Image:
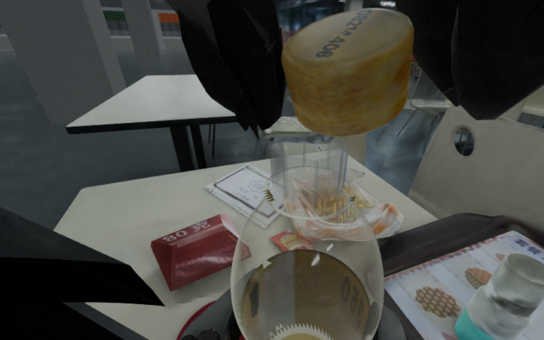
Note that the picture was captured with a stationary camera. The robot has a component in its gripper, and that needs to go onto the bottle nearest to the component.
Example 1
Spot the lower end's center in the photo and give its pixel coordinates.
(347, 100)

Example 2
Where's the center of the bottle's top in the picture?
(309, 144)

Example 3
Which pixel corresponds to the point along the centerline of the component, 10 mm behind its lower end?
(344, 65)

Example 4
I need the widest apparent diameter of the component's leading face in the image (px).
113

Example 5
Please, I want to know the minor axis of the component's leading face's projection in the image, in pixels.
64

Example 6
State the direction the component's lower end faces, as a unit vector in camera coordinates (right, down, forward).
[0.26, 0.63, 0.73]

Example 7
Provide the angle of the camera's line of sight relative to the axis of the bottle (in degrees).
67

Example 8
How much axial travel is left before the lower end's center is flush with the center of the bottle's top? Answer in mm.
12.6 mm

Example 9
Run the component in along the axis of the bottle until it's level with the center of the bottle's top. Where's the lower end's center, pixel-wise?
(342, 143)

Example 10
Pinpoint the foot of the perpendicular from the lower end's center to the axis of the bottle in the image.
(311, 101)

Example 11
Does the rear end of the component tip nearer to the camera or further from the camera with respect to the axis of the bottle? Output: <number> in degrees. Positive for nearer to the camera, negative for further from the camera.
+22

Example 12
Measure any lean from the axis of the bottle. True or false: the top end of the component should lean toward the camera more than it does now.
False

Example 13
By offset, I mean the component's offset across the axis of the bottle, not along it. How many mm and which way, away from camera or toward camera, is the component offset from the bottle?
2.0 mm away from the camera.

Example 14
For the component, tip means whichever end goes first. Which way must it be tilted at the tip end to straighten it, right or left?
left

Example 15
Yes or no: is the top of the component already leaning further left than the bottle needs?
yes
